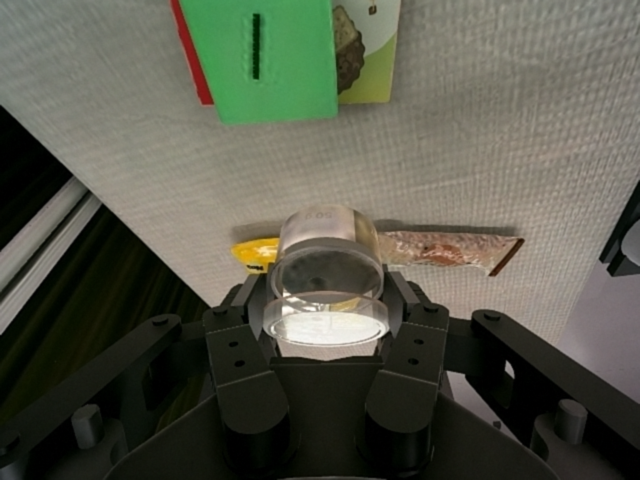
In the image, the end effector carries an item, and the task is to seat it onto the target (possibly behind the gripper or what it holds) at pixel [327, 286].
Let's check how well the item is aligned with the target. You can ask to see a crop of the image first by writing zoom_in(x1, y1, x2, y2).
zoom_in(210, 190, 440, 420)
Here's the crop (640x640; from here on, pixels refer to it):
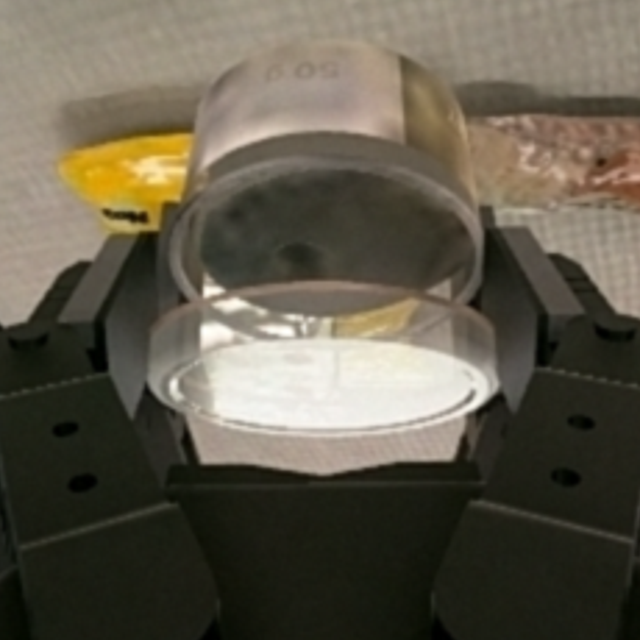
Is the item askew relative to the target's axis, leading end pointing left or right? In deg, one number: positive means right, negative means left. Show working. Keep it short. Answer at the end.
Leading end at (323, 350)
10 mm back along its center line: (323, 406)
If it were straight, that would be at (322, 401)
The difference has a component of 0.7 px right
At about 5.78 px/mm, that's 0.7 / 5.78 = 0.1 mm
Its tail end leans asin(0.1 / 10) = 1° that way, so its leading end points left
So: -1
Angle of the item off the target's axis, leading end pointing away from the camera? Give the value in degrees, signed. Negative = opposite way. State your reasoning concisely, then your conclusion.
If it were straight, the item would be seen about 59° from end-on
It's seen about 71° from end-on
Its tail end leans 71 - 59 = 12° away from the camera, so its leading end points towards the camera
So: -12
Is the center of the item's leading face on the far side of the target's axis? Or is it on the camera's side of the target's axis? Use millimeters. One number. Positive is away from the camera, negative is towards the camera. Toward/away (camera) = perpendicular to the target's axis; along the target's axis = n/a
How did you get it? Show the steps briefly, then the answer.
Leading end at (323, 350), target at (327, 269)
Gap along the axis ≈ 13.1 mm
Pushed straight on, it lands at (323, 289)
Its miss has a component of 19.9 px away from the camera
Scale that way ≈ 3.11 px/mm
Offset = 19.9 / 3.11 = 6.4 mm
So: 6.4
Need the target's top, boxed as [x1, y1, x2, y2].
[168, 161, 489, 353]
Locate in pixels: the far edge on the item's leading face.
(322, 400)
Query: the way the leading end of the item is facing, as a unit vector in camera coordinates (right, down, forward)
[0.01, -0.85, 0.53]
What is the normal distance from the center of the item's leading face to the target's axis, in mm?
6.4
